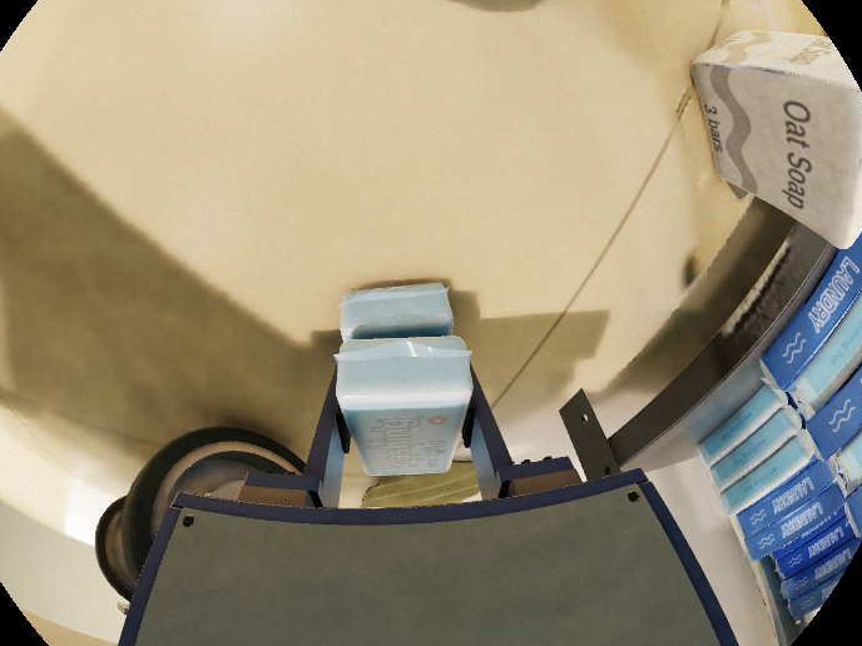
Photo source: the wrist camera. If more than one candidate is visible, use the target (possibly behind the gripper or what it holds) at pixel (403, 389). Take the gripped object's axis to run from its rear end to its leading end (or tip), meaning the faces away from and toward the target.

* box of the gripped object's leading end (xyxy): [342, 333, 461, 434]

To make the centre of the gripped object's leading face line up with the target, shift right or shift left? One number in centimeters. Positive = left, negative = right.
0.0
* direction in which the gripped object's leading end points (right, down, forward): [-0.07, -0.72, 0.69]
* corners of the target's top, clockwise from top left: (342, 331), (452, 319), (444, 426), (370, 435)
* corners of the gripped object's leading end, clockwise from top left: (342, 337), (461, 333), (443, 430), (366, 434)
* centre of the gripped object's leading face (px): (404, 395)
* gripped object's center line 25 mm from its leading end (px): (406, 439)

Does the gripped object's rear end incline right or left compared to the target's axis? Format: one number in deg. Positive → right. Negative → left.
-4

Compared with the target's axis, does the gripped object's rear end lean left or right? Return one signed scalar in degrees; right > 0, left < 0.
-4
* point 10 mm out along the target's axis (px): (405, 405)
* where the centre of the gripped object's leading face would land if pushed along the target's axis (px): (402, 386)

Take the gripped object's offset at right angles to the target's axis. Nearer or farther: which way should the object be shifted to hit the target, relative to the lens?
Farther

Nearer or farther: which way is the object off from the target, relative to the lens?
Nearer

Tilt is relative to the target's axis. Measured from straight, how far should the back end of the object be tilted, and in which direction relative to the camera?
4°, toward the camera

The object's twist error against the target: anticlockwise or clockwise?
The twist error is clockwise.

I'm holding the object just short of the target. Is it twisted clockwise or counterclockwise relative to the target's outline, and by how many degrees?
Clockwise, 2 degrees.
